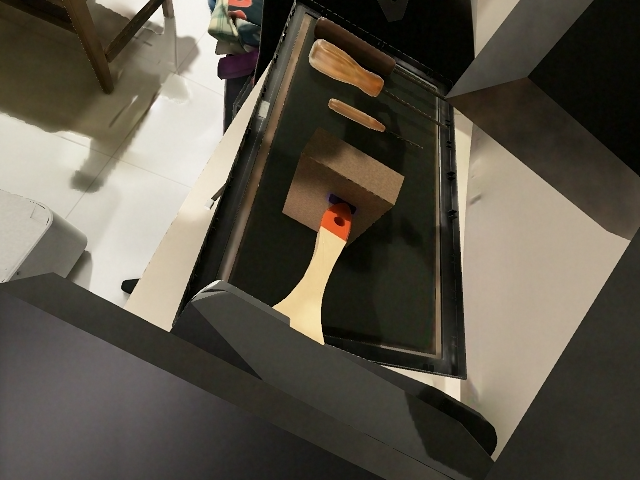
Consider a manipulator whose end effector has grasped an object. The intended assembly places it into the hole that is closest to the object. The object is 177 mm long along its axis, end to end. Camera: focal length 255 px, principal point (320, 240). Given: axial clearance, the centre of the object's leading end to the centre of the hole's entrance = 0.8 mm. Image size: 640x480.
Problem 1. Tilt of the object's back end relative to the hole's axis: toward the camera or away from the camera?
toward
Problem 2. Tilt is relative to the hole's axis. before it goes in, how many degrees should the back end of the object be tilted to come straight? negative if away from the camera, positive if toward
-13.1°
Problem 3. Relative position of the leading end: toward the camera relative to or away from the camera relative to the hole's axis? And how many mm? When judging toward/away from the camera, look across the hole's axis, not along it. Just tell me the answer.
0.5 mm toward
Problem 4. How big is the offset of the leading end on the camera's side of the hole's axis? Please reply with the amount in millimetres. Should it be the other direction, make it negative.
0.5
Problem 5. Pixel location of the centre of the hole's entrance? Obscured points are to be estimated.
(342, 204)
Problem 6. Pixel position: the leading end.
(345, 206)
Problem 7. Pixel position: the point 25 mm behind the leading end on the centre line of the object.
(334, 227)
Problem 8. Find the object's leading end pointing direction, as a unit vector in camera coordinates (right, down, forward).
[0.36, -0.69, 0.63]
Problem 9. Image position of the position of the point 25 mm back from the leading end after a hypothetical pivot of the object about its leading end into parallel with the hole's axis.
(333, 231)
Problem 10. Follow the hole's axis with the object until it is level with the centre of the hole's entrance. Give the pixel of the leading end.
(345, 205)
